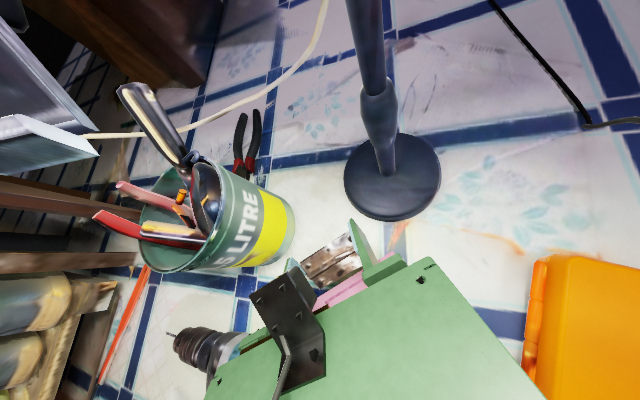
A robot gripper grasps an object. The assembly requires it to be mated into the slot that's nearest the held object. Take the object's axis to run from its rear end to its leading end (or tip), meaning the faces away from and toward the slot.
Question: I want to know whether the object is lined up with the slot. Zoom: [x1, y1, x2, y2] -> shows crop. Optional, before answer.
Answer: [300, 210, 410, 320]
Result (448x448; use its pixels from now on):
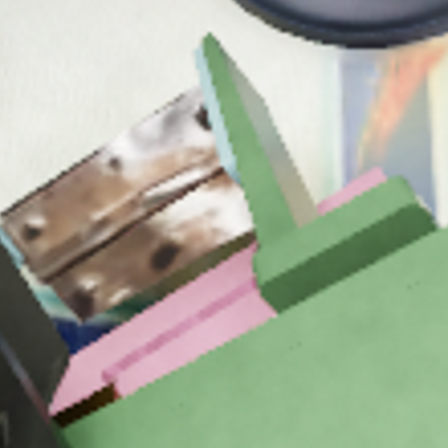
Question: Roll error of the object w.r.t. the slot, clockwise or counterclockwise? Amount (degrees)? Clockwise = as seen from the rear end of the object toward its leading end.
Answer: Clockwise, 4°
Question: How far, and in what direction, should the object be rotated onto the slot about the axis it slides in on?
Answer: 4 degrees counterclockwise
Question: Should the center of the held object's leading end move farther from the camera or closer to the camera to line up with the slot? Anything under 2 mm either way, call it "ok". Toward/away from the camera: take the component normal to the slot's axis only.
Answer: Closer
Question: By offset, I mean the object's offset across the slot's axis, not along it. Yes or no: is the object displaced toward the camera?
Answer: No
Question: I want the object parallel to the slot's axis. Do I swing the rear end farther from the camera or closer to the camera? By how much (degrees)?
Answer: Closer, 1°
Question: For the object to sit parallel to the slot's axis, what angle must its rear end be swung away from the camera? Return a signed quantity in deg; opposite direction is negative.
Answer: -1
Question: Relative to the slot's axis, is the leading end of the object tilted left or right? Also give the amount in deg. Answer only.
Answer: Left, 1°
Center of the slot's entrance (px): (221, 303)
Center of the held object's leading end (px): (190, 263)
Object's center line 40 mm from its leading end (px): (102, 143)
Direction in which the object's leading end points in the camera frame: [0.58, 0.81, 0.09]
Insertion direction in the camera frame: [0.59, 0.80, 0.12]
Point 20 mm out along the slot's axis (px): (176, 244)
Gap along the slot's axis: 10 mm
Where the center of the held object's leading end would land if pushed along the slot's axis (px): (211, 290)
